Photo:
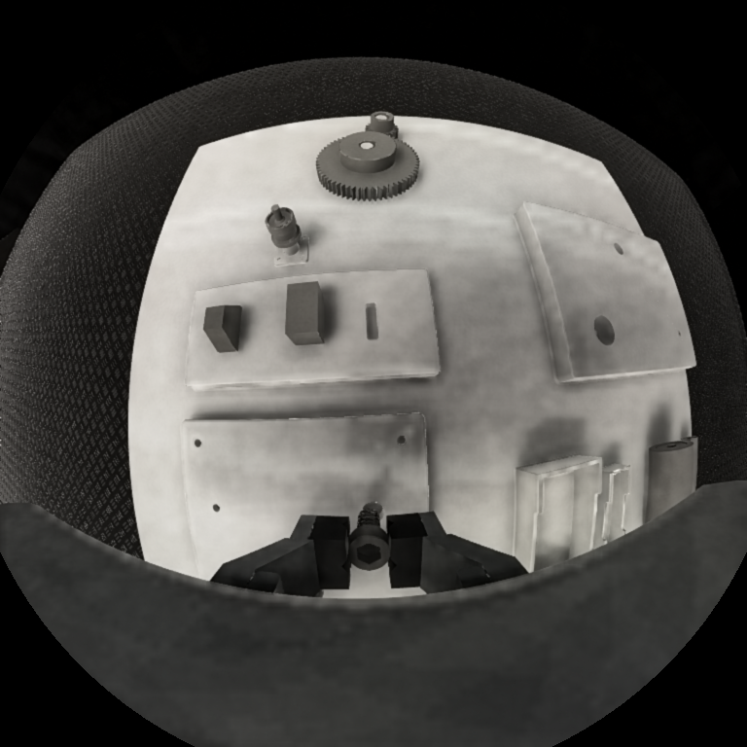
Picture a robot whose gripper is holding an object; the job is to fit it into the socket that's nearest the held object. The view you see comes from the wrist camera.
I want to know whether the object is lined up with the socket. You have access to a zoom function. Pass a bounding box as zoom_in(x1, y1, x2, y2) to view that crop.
zoom_in(300, 470, 400, 570)
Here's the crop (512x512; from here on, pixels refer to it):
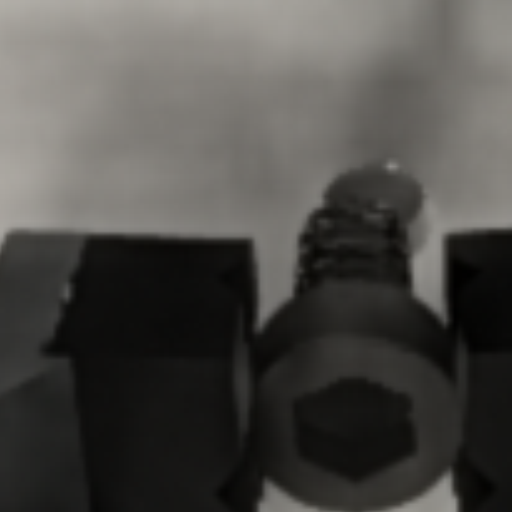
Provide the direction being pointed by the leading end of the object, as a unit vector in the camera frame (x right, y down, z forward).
[-0.02, 0.10, 1.00]
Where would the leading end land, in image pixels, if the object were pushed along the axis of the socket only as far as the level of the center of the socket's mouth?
(353, 217)
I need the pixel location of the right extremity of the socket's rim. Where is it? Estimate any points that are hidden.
(432, 218)
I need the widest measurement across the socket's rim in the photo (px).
113
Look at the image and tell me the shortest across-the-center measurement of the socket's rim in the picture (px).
103
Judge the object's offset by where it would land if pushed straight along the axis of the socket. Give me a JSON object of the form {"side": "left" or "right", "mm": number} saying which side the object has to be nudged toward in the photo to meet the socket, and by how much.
{"side": "right", "mm": 1.7}
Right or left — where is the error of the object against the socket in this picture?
Left
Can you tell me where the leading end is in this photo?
(353, 242)
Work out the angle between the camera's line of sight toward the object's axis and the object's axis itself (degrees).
23
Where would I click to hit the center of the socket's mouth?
(375, 219)
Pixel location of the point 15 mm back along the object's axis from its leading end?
(354, 329)
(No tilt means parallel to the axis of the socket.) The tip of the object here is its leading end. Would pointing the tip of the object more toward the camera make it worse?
Yes
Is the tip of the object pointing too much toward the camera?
Yes
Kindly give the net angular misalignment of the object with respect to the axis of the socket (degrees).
5
